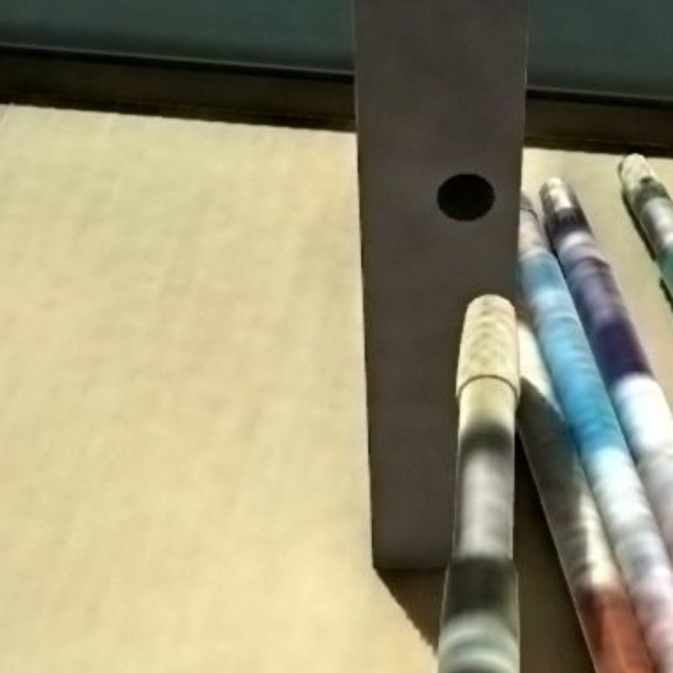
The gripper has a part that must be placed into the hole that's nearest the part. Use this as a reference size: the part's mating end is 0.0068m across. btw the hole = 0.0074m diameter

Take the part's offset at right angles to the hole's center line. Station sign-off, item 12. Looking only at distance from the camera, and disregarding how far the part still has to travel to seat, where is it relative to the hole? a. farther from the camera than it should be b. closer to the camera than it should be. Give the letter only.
b

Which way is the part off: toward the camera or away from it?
Toward the camera, 7 mm.

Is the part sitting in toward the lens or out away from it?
in

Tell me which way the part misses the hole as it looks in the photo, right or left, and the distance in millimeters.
Right, 2 millimeters

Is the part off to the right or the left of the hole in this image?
The right

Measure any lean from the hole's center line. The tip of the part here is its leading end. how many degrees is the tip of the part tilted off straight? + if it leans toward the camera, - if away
-4°

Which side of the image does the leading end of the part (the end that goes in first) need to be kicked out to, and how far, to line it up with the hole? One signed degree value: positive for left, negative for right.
5°
